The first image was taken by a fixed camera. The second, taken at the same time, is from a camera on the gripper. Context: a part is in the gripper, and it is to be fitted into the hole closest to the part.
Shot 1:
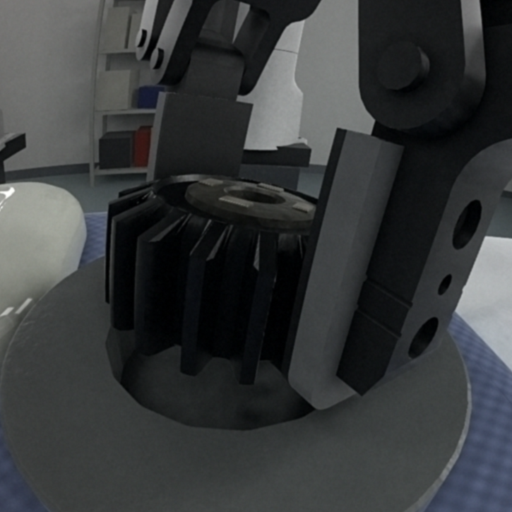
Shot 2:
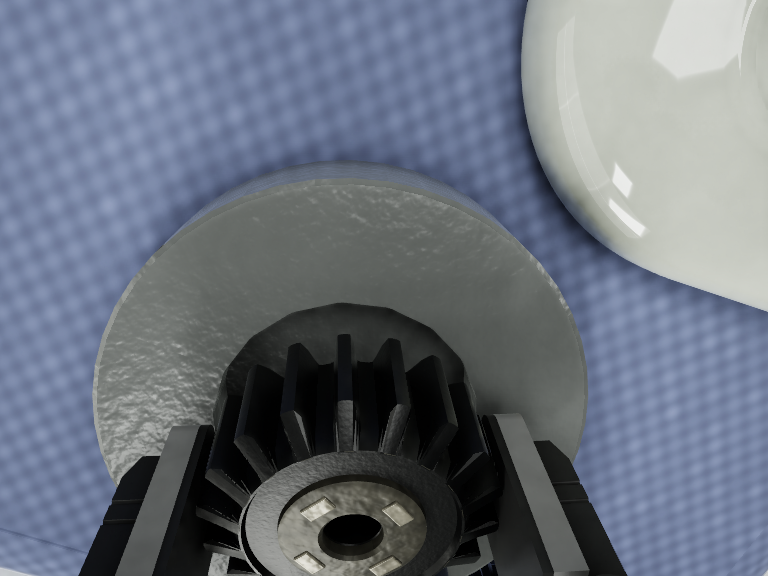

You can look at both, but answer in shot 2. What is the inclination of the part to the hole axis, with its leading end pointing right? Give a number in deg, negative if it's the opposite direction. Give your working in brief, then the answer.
Leading end at (350, 441)
20 mm back along its center line: (352, 525)
If it were straight, that would be at (351, 511)
The difference has a component of 1.0 px right
At about 5.95 px/mm, that's 1.0 / 5.95 = 0.2 mm
Its back end leans asin(0.2 / 20) = 1° that way, so its leading end points left
Final answer: -1
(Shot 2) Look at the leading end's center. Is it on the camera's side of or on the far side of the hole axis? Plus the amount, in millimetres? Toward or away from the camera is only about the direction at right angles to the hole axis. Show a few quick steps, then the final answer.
Shot 2: leading end at (350, 441), hole at (347, 424)
Shot 1: leading end at (233, 303), hole at (233, 326)
Let g be the gap along the axis, d the offset away from shot 2's camera, and s the offset to the right in shot 2
s ≈ 0.6 mm
In shot 2 it looks 3.2 mm out along the axis: 0.55 g + 0.84 d = 3.2
In shot 1 it looks 4.7 mm out along the axis: 0.8 g + 0.31 d + 0.51 s = 4.7
Solving: g = 5.4 mm, d = 0.3 mm
Final answer: far side, 0.3 mm
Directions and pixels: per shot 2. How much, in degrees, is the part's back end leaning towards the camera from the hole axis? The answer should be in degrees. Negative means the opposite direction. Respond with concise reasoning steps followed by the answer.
Leading end at (350, 441)
20 mm back along its center line: (352, 525)
If it were straight, that would be at (351, 511)
The difference has a component of 14.7 px away from the camera
At about 4.78 px/mm, that's 14.7 / 4.78 = 3.1 mm
Its back end leans asin(3.1 / 20) = 9° that way, so its leading end points towards the camera
Final answer: -9
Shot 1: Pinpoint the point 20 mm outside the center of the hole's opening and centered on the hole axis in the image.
(236, 238)
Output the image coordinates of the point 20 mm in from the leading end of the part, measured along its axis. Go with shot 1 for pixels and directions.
(252, 208)
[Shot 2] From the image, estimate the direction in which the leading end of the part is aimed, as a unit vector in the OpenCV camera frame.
[-0.07, -0.49, 0.87]
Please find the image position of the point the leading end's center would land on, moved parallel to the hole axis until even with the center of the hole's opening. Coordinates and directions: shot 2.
(350, 426)
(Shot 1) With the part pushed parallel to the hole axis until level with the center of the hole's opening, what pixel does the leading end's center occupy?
(233, 324)
